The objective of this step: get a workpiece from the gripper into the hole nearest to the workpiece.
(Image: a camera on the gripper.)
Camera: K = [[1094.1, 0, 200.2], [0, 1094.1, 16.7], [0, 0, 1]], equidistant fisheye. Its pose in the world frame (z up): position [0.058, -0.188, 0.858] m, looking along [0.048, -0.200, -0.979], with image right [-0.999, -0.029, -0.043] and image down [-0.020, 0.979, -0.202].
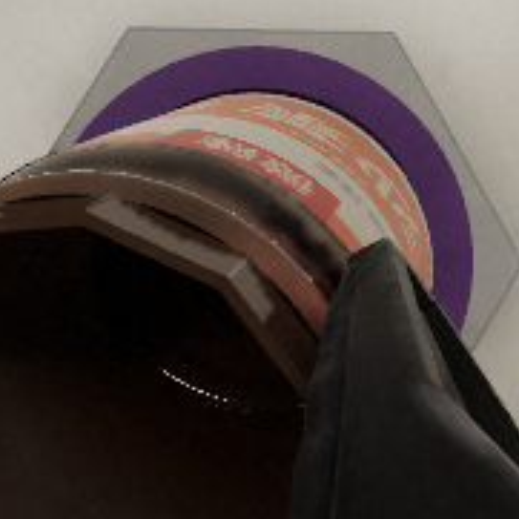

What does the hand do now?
Tilt the workpiece's tail end 12° right and 12° up in the image, pivoting on its leading end. Then push it straight in.
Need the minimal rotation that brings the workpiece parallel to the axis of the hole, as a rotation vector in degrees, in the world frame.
[12, -12, 0]
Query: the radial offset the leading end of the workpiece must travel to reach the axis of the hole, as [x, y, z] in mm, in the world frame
[0.8, 0.2, 0.0]
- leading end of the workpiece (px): [260, 262]
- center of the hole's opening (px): [255, 262]
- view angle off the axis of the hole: 1°
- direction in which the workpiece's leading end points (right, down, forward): [0.25, -0.01, 0.97]
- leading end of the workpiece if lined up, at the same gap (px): [256, 263]
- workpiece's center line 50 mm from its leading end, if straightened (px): [264, 270]
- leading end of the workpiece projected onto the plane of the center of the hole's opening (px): [260, 261]
